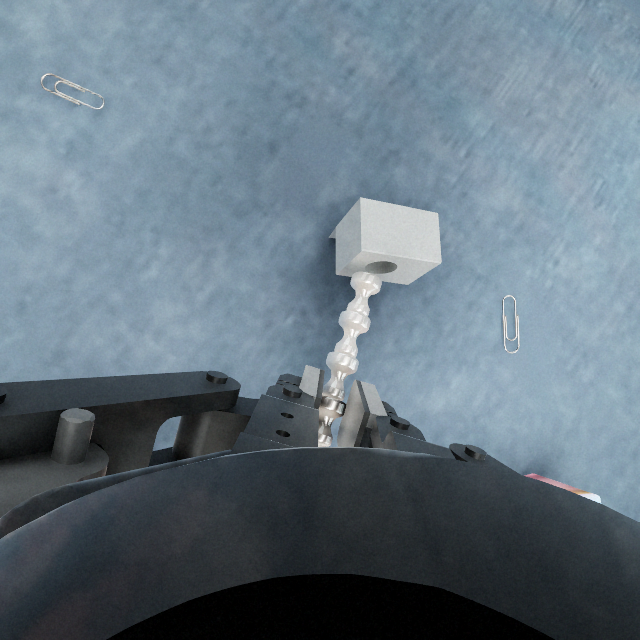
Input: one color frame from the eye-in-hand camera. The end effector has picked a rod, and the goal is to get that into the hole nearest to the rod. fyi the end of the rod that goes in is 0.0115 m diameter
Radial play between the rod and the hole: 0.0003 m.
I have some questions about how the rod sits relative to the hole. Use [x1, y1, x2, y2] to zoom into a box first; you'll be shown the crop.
[320, 230, 460, 370]
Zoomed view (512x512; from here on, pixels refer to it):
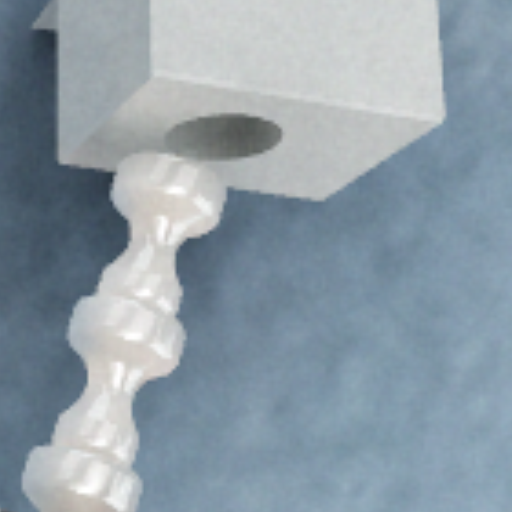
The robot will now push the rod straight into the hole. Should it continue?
No. Swing the rod's rear end 16.2° to the right and 3.2° further from the camera, pivoting on its leading end. Shift the rod 5.2 mm to the right and 1.1 mm nearer to the camera. Then push it straight in.
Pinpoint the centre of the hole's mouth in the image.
(223, 138)
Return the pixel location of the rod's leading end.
(173, 174)
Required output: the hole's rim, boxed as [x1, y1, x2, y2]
[163, 114, 282, 160]
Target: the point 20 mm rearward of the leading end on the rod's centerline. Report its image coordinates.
(122, 351)
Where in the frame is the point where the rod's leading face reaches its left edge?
(120, 162)
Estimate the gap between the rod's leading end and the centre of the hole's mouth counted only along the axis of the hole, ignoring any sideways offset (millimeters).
3.4
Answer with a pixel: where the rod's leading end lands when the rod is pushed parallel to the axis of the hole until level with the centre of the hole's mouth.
(173, 144)
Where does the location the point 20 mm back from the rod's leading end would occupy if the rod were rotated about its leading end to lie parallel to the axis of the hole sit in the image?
(178, 360)
